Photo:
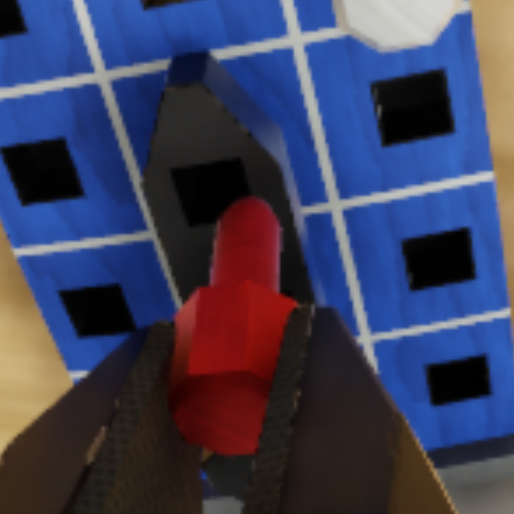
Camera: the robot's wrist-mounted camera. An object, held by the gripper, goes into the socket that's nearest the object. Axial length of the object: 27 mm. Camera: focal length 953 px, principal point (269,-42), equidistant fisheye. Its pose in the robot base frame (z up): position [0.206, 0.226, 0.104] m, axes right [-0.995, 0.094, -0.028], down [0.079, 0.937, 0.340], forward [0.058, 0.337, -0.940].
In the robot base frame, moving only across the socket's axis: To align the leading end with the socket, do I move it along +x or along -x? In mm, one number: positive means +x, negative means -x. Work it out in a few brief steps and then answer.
Move right ≈ -3.9 mm, along [-0.98, 0.20, 0.00]
Move to the far side ≈ 0.3 mm, along [0.20, 0.98, 0.00]
x: -3.9 × -0.98 + 0.3 × 0.2 = 3.9 mm
So: 3.9

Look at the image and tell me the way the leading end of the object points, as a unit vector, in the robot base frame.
[-0.02, -0.10, -1.00]

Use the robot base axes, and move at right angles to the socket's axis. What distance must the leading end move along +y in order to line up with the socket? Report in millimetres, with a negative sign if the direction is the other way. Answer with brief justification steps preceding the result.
Move right ≈ -3.9 mm, along [-0.98, 0.20, 0.00]
Move to the far side ≈ 0.3 mm, along [0.20, 0.98, 0.00]
y: -3.9 × 0.2 + 0.3 × 0.98 = -0.5 mm
So: -0.5

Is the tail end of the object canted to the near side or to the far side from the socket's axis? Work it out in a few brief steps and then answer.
If it were straight, the object would be seen about 35° from end-on
It's seen about 41° from end-on
Its tail end leans 41 - 35 = 6° to the far side, so its leading end points to the near side
So: Far side

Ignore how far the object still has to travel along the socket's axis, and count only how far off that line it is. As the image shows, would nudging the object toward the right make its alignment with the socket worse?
Yes

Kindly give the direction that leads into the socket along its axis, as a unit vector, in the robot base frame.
[0.00, 0.00, -1.00]

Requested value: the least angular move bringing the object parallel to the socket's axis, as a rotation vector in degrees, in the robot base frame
[6, -1, 0]

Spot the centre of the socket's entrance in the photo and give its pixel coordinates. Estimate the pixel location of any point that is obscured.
(213,193)

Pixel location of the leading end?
(250,210)

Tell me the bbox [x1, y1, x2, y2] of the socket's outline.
[168, 156, 258, 227]

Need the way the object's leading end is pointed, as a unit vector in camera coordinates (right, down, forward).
[0.04, -0.43, 0.90]

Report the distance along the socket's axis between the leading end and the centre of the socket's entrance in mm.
2.9 mm

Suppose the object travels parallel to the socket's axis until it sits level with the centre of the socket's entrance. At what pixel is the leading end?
(251,194)

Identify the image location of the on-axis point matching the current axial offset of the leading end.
(211,208)

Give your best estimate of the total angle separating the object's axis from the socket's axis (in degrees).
6

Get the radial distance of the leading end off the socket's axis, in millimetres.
3.9
